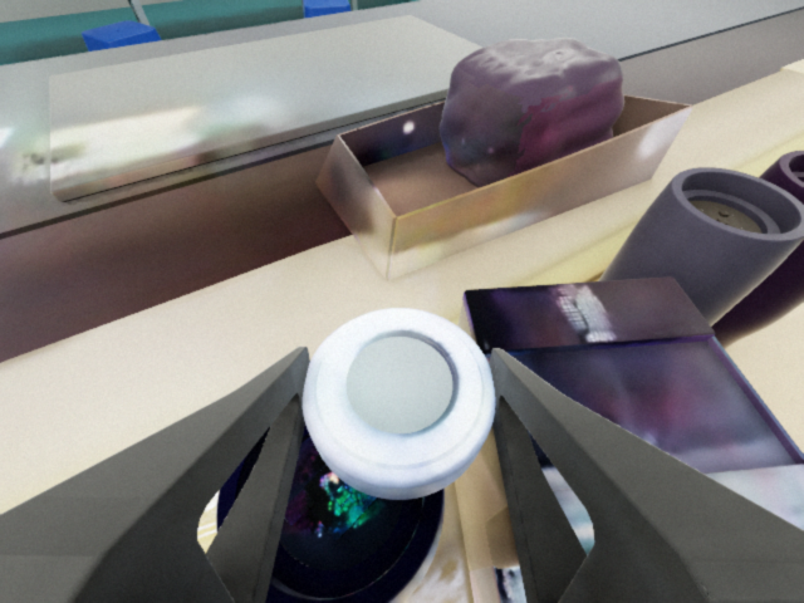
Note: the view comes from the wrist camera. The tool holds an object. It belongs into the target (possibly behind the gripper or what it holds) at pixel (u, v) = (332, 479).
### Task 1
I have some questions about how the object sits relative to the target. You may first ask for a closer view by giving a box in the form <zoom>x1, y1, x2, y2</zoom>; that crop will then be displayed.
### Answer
<zoom>140, 123, 620, 603</zoom>
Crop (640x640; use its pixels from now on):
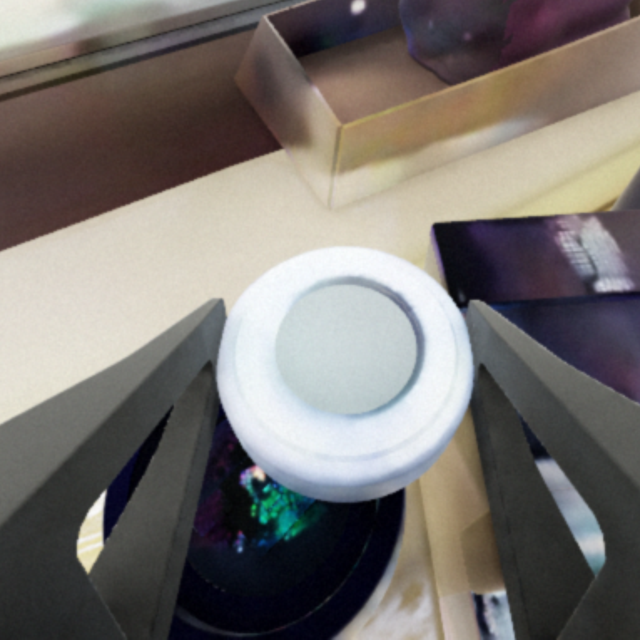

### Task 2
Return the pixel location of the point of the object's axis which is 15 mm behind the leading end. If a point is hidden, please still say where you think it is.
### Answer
(345, 342)

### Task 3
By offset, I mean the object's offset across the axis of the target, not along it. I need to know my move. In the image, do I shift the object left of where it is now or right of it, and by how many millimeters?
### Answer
Left of it, 27 mm

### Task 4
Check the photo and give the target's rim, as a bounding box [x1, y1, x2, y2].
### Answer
[128, 358, 379, 636]

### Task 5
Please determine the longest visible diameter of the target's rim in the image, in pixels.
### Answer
283 px

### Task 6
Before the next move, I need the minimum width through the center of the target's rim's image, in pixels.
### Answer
242 px

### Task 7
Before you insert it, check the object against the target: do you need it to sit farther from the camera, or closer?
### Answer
Closer

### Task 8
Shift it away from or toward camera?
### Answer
Toward

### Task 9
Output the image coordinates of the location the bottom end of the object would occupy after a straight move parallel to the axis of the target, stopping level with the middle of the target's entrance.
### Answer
(345, 391)

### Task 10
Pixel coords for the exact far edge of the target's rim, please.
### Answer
(238, 362)

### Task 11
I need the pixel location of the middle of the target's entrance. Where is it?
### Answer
(256, 474)

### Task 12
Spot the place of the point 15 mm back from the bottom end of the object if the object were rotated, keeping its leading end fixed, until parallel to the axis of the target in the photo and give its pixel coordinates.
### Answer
(345, 343)
